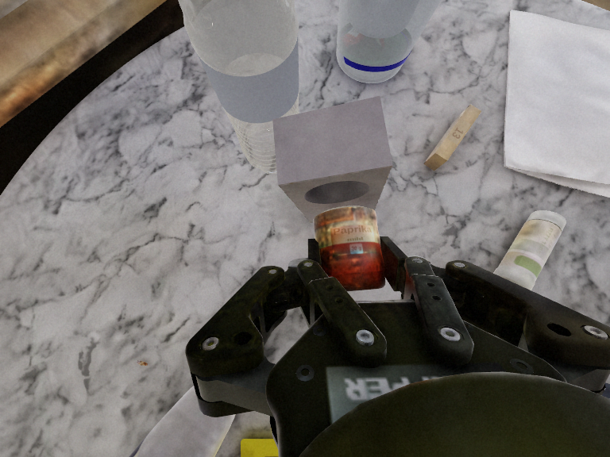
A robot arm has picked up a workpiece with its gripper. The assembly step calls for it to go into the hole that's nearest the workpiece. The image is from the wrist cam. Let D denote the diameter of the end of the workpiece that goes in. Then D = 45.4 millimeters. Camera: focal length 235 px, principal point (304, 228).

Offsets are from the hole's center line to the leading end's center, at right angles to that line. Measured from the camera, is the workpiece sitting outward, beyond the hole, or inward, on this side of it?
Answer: Outward
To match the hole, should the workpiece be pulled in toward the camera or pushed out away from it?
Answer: Pulled in
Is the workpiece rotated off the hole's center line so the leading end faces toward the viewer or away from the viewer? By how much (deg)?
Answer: Away, 4 degrees
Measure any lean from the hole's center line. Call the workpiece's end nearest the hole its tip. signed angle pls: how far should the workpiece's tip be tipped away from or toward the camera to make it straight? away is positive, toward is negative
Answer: -4°
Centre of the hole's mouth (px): (336, 193)
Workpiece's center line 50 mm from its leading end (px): (352, 283)
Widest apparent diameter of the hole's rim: 66 px
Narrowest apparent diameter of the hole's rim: 21 px
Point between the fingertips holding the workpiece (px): (346, 249)
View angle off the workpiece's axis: 72 degrees
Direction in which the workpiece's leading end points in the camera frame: [-0.08, -0.96, 0.26]
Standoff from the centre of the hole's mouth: 13.4 mm
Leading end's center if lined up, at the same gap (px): (338, 211)
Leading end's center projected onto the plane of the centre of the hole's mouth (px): (341, 196)
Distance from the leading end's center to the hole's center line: 8.0 mm
